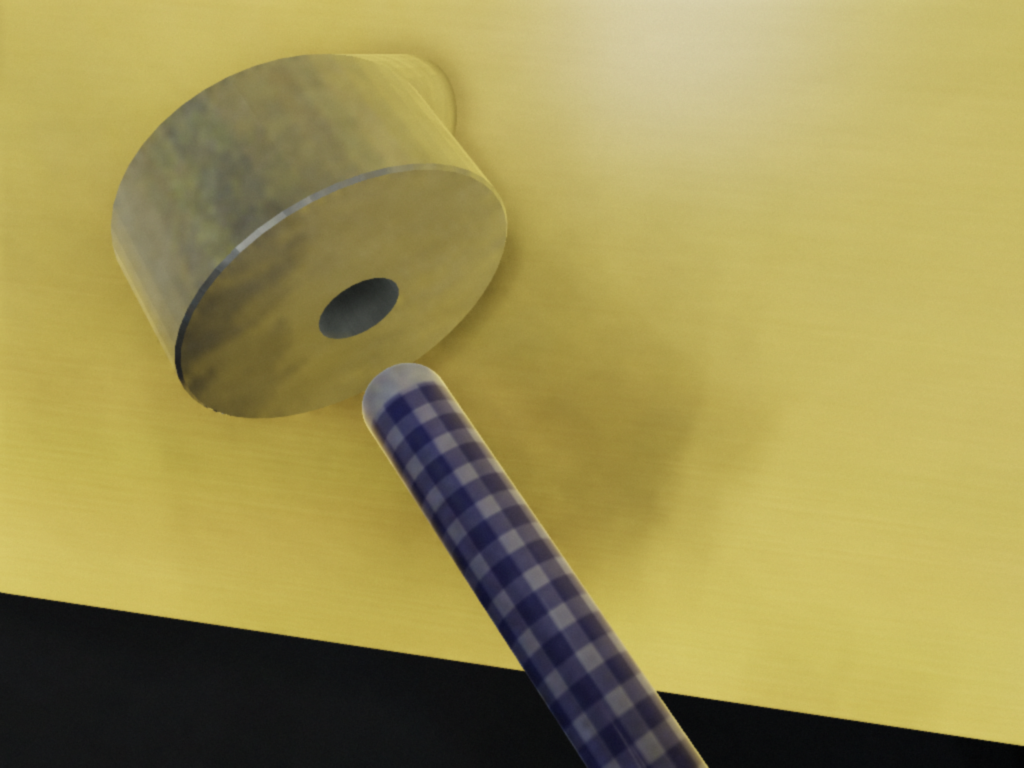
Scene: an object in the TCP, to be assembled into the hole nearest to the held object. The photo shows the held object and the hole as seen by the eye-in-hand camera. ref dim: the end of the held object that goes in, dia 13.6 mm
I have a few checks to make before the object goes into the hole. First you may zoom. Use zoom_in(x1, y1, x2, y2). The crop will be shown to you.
zoom_in(140, 180, 630, 670)
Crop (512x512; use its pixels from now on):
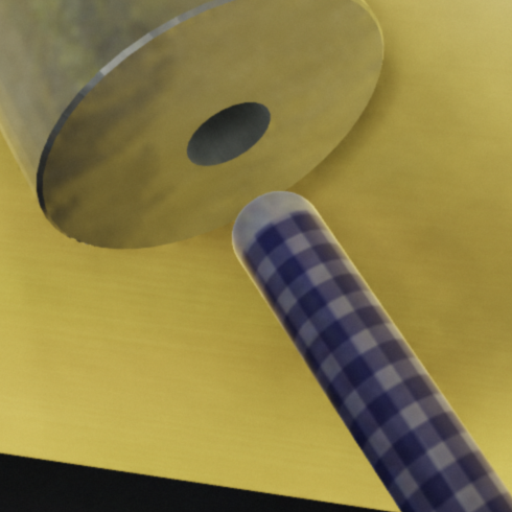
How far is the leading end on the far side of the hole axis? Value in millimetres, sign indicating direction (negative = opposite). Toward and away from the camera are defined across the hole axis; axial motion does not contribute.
+2
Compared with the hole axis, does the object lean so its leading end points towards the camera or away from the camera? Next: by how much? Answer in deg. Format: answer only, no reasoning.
9° away
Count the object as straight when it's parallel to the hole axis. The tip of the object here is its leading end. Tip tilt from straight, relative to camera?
9° away from the camera.
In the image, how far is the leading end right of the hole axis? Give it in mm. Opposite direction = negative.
-2
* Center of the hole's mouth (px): x=229, y=135
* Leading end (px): x=259, y=206
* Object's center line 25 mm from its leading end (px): x=341, y=332
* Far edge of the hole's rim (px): x=241, y=154
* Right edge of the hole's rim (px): x=269, y=110
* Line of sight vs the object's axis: 56°
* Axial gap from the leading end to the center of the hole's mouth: 12 mm
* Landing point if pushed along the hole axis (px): x=221, y=147
